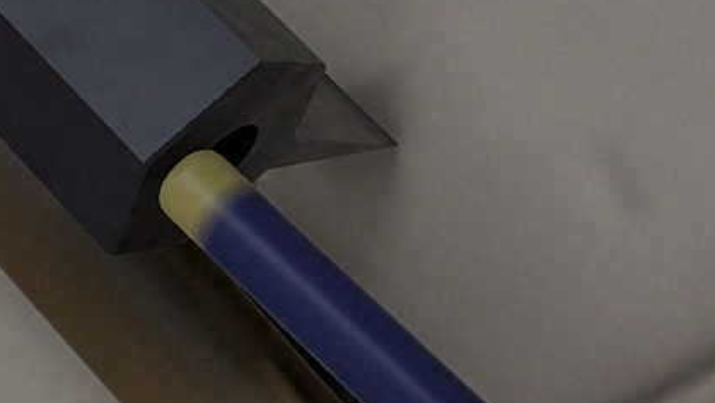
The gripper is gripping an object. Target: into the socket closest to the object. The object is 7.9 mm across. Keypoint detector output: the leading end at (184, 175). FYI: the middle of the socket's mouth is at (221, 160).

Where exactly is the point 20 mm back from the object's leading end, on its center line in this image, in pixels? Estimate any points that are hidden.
(322, 306)
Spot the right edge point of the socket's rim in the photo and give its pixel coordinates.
(257, 126)
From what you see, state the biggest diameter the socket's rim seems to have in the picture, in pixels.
98
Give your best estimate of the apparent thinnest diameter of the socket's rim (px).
31
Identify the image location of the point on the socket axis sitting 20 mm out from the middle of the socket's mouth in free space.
(350, 293)
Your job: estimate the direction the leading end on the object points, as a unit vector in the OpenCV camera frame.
[-0.70, -0.62, 0.37]
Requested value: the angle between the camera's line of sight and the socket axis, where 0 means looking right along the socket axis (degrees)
71
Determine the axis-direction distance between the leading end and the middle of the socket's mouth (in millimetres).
2
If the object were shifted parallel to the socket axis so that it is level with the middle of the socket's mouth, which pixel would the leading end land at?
(173, 164)
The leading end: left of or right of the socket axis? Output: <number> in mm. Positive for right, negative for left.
-4
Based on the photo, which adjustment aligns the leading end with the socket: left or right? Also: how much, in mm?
4 mm right
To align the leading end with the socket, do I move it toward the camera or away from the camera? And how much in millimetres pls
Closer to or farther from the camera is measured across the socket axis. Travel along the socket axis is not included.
10 mm away
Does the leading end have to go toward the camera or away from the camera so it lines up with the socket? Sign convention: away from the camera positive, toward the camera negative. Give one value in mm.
10
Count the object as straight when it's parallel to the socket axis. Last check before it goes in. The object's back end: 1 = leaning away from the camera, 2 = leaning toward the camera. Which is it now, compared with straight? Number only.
2
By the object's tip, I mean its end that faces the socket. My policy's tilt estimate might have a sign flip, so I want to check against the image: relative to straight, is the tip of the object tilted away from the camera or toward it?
The tip is tilted away from the camera.
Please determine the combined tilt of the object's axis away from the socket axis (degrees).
6
